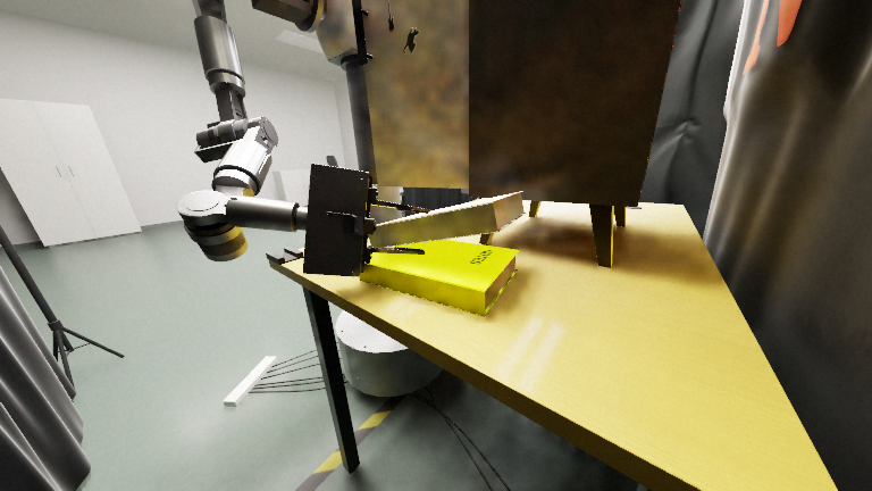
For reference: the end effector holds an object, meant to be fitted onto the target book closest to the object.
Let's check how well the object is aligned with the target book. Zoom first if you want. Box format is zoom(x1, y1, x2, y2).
zoom(290, 120, 620, 450)
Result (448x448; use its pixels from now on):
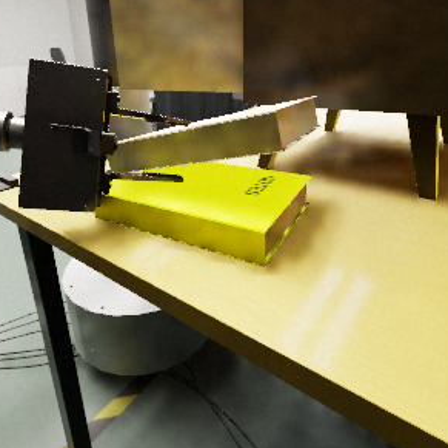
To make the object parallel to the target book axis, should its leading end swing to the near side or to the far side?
Far side
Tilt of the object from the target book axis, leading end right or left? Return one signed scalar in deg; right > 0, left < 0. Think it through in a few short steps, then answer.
Leading end at (217, 150)
30 mm back along its center line: (213, 128)
If it were straight, that would be at (217, 128)
The difference has a component of 4.3 px left
At about 0.75 px/mm, that's 4.3 / 0.75 = 5.7 mm
Its rear end leans asin(5.7 / 30) = 11° that way, so its leading end points right
=> 11
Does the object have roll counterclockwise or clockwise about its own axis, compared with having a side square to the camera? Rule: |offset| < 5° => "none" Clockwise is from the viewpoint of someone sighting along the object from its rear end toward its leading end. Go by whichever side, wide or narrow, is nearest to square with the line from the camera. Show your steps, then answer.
Across its leading end, its midline runs from (151, 160) to (306, 136)
Square to the camera, that would run from (132, 169) to (305, 130)
So it's rolled about 30° clockwise
=> Clockwise
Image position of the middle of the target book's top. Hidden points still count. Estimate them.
(203, 182)
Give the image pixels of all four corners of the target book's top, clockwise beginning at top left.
(90, 189), (168, 155), (311, 176), (265, 231)
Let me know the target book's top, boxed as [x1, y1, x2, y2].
[90, 155, 311, 231]
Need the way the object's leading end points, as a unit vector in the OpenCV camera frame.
[0.22, 0.96, 0.16]
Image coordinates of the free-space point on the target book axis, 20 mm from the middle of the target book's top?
(202, 168)
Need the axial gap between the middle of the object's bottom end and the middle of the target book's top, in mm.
38.2
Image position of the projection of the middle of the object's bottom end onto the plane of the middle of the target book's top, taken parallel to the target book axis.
(218, 176)
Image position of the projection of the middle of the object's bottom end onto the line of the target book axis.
(202, 155)
